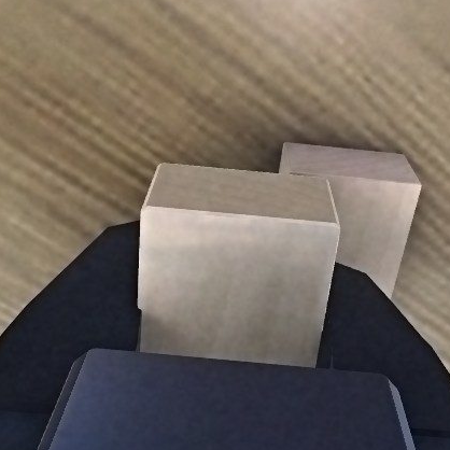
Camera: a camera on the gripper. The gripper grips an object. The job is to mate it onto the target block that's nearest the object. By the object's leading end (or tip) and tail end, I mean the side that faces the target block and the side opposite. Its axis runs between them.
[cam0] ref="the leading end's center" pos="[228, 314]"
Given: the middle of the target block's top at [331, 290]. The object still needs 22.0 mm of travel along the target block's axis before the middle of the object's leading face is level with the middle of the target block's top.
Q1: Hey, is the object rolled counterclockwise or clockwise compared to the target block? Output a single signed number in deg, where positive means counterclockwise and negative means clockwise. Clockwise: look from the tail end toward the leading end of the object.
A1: 1

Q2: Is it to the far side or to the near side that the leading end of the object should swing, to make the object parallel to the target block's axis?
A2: Near side

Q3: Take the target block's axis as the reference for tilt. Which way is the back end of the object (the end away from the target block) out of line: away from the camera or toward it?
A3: Toward it

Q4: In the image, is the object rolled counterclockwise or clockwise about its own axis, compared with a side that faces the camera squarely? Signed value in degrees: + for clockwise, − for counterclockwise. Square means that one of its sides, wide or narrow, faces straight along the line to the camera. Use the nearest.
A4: 2

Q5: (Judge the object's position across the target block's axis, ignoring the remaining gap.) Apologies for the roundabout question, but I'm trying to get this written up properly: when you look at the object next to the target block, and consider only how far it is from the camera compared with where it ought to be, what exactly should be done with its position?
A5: Move it farther from the camera

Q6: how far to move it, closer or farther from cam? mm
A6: farther, 16.6 mm

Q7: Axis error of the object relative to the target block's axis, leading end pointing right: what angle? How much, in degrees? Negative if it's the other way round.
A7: 1
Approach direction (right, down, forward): [-0.03, -0.38, 0.93]
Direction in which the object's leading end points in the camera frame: [0.00, -0.34, 0.94]
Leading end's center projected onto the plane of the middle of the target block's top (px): [230, 241]
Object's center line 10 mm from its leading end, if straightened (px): [227, 357]
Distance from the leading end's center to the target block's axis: 27.4 mm
